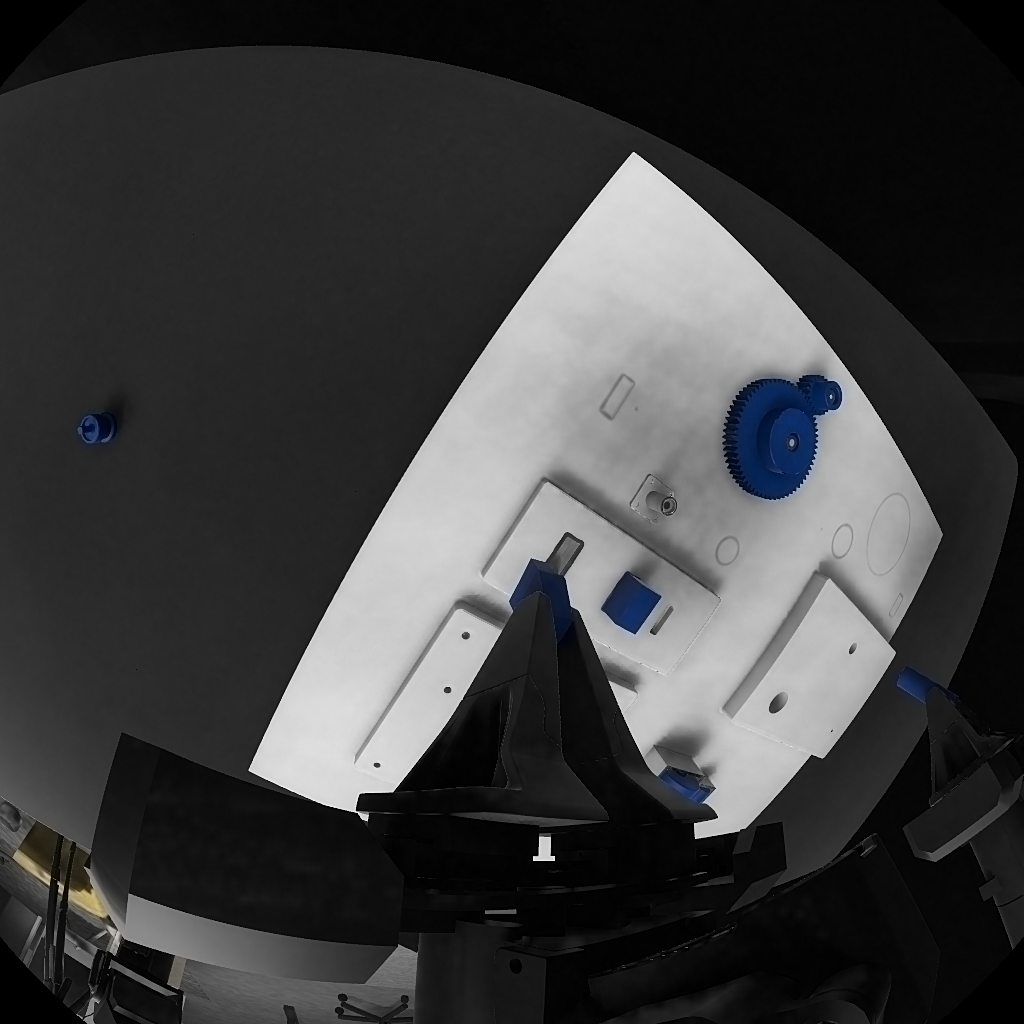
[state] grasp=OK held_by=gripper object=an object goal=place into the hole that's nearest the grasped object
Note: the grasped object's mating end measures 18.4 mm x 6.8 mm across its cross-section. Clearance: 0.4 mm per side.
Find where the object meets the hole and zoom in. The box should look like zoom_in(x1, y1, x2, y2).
zoom_in(380, 440, 620, 680)
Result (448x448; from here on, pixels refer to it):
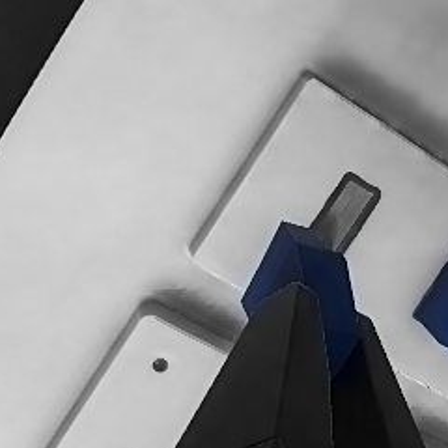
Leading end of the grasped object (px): (276, 266)
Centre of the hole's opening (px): (338, 222)
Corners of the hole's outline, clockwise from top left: (349, 179), (374, 195), (328, 263), (302, 249)
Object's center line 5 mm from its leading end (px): (284, 281)
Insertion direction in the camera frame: [-0.18, -0.22, 0.96]
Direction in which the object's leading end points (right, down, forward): [-0.26, -0.41, 0.87]
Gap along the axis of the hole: 35.1 mm
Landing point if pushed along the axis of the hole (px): (242, 209)

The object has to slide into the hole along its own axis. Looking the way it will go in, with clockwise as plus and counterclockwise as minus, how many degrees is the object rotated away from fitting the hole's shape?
-11°

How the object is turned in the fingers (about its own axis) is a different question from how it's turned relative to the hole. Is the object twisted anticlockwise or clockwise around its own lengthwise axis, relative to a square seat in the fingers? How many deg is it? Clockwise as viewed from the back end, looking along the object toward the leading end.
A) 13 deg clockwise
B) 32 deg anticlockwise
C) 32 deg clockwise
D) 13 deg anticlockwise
D

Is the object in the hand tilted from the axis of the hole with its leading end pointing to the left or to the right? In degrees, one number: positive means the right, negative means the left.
-5

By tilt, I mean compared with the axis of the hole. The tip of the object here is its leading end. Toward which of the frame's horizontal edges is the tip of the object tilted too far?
Toward the top edge

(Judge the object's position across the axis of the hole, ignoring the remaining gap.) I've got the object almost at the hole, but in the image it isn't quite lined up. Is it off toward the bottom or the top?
top

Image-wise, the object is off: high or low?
High
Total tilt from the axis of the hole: 13 deg
